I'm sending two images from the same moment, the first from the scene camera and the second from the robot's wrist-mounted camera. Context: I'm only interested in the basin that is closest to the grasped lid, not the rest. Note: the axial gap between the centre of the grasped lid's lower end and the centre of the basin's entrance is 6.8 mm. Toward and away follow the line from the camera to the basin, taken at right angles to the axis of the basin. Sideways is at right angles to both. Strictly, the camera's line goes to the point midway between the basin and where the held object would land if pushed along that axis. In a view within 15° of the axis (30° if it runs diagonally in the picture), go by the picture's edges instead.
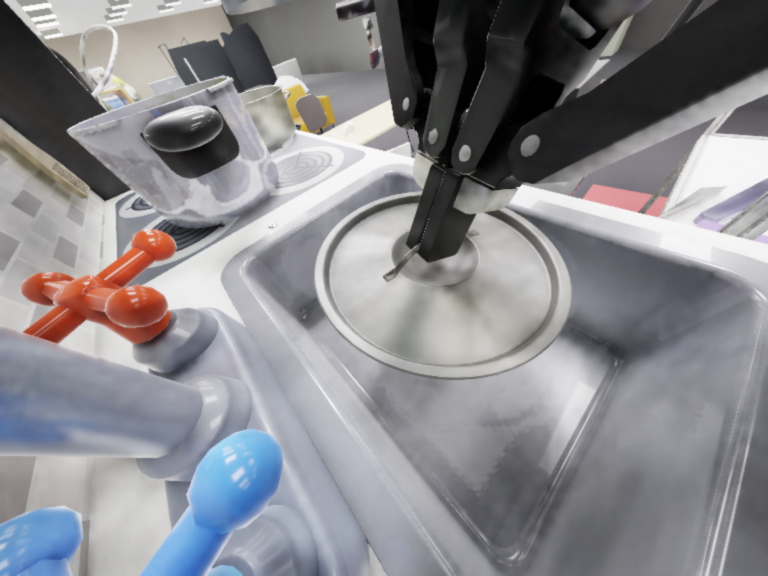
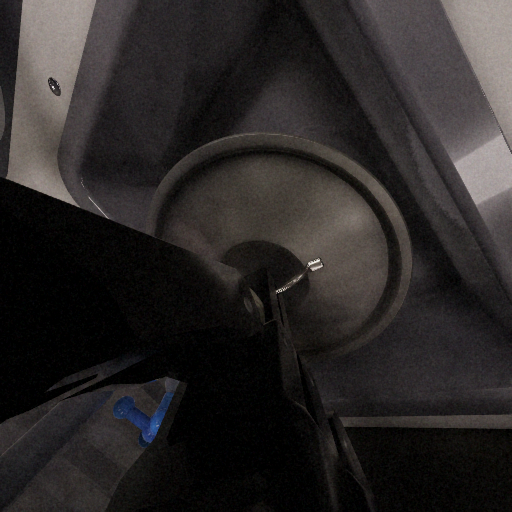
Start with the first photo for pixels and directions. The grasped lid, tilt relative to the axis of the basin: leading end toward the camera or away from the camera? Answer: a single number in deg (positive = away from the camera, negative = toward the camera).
0
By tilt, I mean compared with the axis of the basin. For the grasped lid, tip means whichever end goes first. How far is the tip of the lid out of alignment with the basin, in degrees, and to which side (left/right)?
7 degrees, left
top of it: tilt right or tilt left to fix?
left
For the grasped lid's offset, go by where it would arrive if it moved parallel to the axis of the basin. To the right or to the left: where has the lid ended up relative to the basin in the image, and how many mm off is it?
To the right, 2 mm
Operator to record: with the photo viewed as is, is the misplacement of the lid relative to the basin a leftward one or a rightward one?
Rightward
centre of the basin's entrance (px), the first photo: (428, 273)
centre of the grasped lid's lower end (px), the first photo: (432, 265)
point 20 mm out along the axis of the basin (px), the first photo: (427, 246)
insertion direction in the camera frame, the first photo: [0.17, 0.61, 0.77]
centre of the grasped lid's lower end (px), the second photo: (264, 271)
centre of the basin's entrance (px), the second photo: (264, 262)
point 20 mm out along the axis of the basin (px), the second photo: (251, 283)
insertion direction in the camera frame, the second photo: [0.35, -0.46, 0.82]
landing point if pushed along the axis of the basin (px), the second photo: (268, 264)
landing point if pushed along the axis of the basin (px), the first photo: (432, 273)
